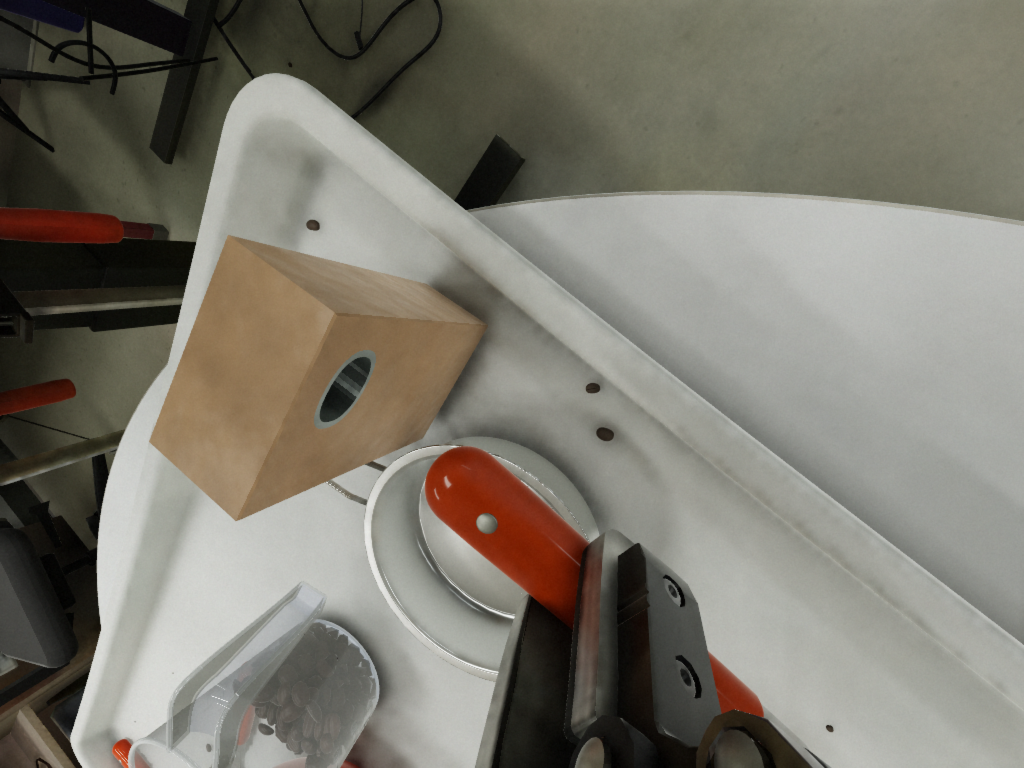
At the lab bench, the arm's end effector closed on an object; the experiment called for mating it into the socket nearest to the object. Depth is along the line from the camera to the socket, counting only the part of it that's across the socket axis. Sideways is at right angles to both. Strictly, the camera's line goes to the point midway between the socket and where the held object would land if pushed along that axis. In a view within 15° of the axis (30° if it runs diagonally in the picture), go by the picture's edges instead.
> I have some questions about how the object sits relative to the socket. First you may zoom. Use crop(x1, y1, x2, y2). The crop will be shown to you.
crop(170, 170, 710, 710)
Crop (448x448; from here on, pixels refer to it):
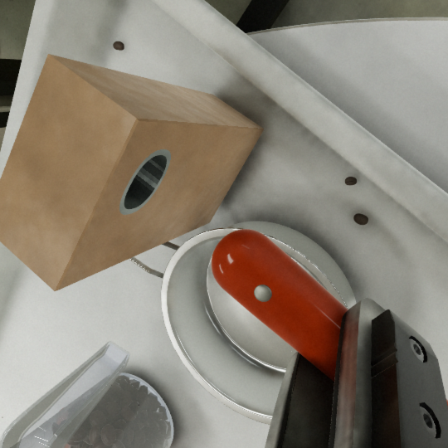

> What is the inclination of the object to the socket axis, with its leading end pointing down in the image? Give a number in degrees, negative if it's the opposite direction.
-3

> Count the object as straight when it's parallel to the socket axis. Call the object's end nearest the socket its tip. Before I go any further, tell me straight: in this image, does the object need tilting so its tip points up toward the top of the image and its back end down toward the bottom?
No

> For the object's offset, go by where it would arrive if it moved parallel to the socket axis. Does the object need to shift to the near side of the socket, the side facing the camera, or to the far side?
far

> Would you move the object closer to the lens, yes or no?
No

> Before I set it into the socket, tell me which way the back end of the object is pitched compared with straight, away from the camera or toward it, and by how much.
Away from the camera by 11°
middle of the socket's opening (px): (145, 182)
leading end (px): (220, 241)
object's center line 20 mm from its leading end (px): (277, 290)
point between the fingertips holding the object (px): (355, 352)
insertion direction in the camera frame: [-0.81, -0.56, 0.20]
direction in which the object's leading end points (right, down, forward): [-0.76, -0.65, 0.02]
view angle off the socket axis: 62 deg
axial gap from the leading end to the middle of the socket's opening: 29.3 mm
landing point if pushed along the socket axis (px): (139, 178)
